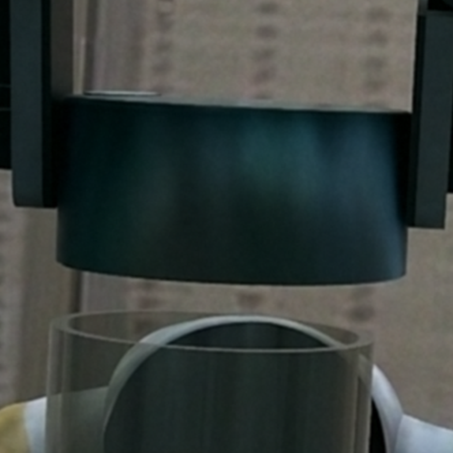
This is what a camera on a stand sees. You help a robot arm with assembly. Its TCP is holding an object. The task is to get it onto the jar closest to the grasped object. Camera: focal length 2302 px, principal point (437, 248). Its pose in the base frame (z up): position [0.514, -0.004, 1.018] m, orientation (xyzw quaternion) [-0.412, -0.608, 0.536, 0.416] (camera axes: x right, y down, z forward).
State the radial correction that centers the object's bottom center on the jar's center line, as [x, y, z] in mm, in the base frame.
[1.4, -2.0, 0.0]
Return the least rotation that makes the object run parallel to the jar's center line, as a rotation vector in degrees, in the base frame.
[-1, 0, 0]
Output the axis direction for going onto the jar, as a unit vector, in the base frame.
[0.00, 0.00, -1.00]
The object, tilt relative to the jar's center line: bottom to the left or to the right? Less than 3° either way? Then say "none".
none
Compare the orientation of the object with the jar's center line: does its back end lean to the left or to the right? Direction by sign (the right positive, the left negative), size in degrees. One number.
-1
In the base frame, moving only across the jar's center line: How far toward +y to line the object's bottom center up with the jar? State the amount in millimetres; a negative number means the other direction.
-2
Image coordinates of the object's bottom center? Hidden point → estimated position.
(231, 267)
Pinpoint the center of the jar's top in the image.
(214, 329)
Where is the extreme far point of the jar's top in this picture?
(215, 311)
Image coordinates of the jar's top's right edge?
(376, 338)
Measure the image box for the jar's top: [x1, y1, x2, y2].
[50, 309, 375, 351]
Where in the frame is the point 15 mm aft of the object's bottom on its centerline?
(235, 179)
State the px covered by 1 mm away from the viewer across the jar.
0.7
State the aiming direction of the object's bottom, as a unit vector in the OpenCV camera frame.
[-0.05, 1.00, 0.08]
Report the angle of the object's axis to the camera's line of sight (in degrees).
85°
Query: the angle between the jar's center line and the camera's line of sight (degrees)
83°
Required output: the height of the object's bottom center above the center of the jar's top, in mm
11 mm
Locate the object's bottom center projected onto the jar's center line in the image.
(217, 266)
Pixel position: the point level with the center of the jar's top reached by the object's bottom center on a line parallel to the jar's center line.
(228, 329)
